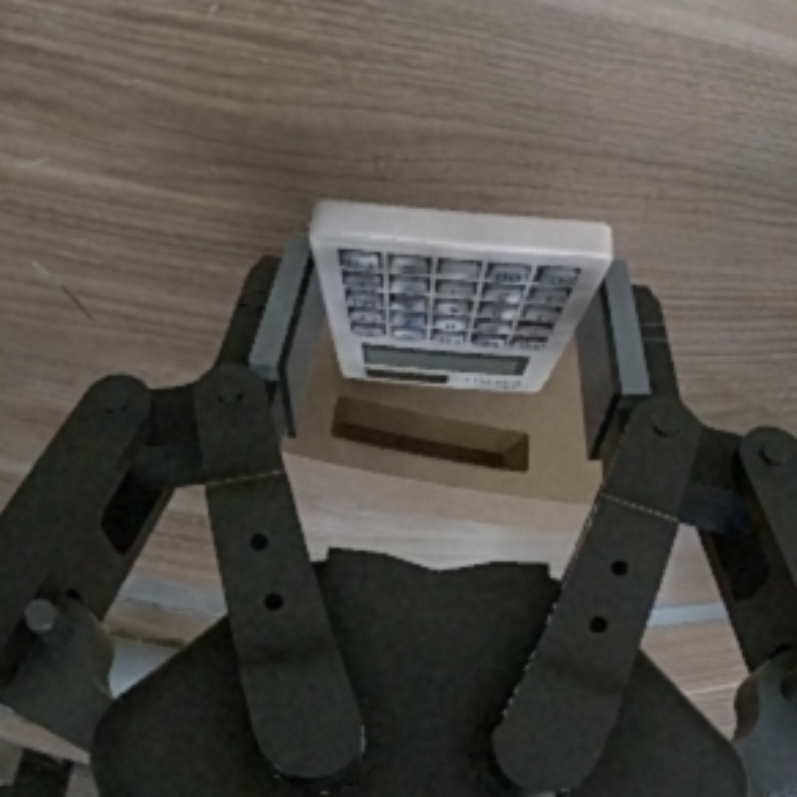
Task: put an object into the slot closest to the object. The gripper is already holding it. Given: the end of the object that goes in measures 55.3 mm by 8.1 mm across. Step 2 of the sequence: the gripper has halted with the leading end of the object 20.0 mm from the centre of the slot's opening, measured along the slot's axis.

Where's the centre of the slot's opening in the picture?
(434, 436)

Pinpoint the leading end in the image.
(441, 374)

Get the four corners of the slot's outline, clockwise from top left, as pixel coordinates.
(337, 394), (529, 433), (528, 473), (329, 436)

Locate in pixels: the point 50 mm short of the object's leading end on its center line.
(451, 308)

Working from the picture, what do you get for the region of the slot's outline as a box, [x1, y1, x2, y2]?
[329, 394, 529, 473]

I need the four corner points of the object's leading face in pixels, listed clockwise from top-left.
(346, 352), (538, 367), (538, 393), (342, 377)

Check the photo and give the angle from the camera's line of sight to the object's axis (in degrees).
17°

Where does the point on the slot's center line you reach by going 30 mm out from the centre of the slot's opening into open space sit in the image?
(469, 401)

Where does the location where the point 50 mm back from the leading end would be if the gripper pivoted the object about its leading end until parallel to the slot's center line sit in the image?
(510, 288)

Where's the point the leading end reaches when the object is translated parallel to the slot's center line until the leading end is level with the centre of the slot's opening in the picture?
(420, 399)

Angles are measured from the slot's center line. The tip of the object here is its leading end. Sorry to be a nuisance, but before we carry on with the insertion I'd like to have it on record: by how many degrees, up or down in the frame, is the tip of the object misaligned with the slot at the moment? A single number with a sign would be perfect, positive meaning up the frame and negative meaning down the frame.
+7°

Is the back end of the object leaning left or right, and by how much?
Left, 16°

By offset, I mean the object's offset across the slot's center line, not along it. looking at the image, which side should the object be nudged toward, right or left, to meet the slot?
right

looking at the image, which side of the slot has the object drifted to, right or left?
left

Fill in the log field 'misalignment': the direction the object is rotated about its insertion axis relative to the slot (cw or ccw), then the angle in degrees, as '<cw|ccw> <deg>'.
ccw 2

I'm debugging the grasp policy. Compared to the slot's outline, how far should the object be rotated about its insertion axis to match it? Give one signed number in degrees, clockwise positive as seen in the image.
2°

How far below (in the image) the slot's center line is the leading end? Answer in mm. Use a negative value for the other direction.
-11.7
